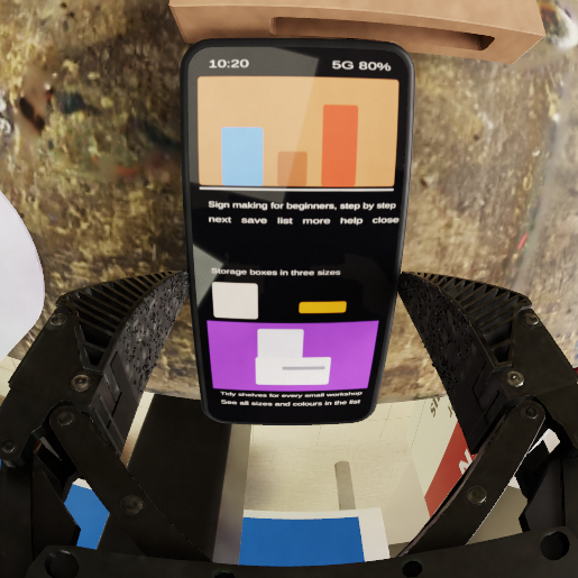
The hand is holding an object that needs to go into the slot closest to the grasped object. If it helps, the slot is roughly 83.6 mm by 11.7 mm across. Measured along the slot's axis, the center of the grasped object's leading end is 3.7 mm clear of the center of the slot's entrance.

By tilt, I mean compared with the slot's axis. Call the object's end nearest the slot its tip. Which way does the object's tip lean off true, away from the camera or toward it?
Toward
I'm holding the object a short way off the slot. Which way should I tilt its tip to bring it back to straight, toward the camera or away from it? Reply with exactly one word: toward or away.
away
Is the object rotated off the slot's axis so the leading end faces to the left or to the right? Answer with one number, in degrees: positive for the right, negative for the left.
2.7
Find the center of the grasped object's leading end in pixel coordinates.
x=299, y=38
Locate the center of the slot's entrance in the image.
x=388, y=32
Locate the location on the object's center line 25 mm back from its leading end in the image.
x=298, y=110
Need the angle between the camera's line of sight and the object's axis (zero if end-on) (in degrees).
82.5°
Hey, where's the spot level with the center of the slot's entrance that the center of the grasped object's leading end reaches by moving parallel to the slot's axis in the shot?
x=299, y=29
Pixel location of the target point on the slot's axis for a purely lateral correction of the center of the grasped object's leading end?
x=389, y=41
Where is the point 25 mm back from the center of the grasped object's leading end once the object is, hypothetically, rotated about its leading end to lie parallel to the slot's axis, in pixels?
x=298, y=106
